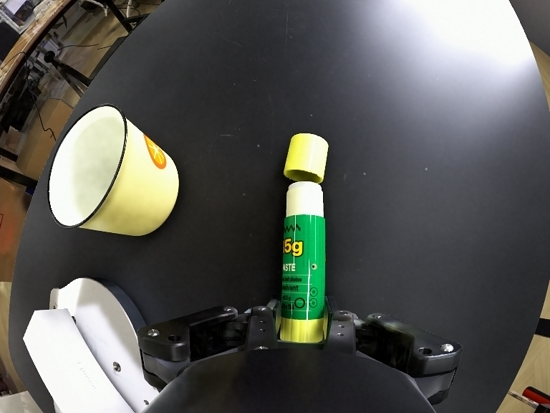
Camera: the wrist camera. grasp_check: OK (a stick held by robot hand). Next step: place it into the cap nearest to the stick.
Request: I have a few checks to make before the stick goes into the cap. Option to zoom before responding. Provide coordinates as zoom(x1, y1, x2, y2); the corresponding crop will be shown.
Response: zoom(210, 150, 430, 370)
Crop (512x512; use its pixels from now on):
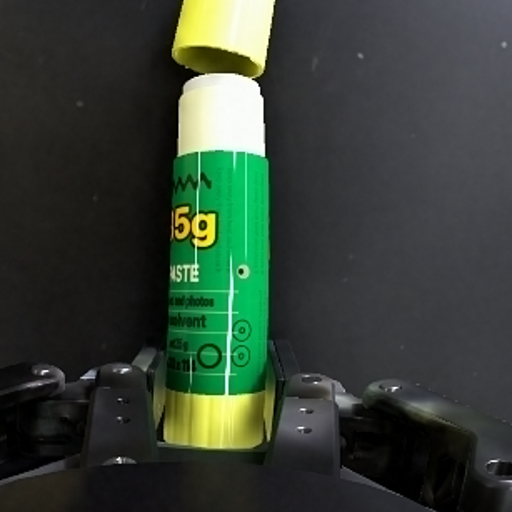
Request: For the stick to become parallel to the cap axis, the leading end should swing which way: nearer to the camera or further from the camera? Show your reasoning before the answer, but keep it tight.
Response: If it were straight, the stick would be seen about 73° from end-on
It's seen about 68° from end-on
Its rear end leans 73 - 68 = 5° nearer to the camera, so its leading end points further from the camera
Answer: nearer
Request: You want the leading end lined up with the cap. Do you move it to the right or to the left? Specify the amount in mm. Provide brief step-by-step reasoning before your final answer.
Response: Leading end at (221, 87), cap at (217, 63)
Gap along the axis ≈ 6.7 mm
Pushed straight in, it lands at (224, 68)
Its miss has a component of 8.4 px to the right
Scale that way ≈ 3.08 px/mm
Offset = 8.4 / 3.08 = 2.7 mm
Answer: left, 2.7 mm
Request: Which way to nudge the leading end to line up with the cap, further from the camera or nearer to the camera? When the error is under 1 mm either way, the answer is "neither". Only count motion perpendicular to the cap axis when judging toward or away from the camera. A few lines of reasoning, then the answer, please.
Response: Leading end at (221, 87), cap at (217, 63)
Gap along the axis ≈ 6.7 mm
Pushed straight in, it lands at (224, 68)
Its miss has a component of 3.1 px further from the camera
Scale that way ≈ 0.98 px/mm
Offset = 3.1 / 0.98 = 3.2 mm
Answer: nearer
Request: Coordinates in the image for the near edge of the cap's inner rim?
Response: (219, 48)
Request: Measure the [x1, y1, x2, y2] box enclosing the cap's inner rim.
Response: [175, 46, 258, 78]
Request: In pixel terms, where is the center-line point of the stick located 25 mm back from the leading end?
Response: (221, 162)
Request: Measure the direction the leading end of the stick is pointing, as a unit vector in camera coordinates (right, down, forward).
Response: [0.04, -0.95, 0.30]
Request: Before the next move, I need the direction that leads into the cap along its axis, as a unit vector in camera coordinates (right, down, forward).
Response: [0.21, -0.96, 0.19]
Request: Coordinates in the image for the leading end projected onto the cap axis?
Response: (213, 82)
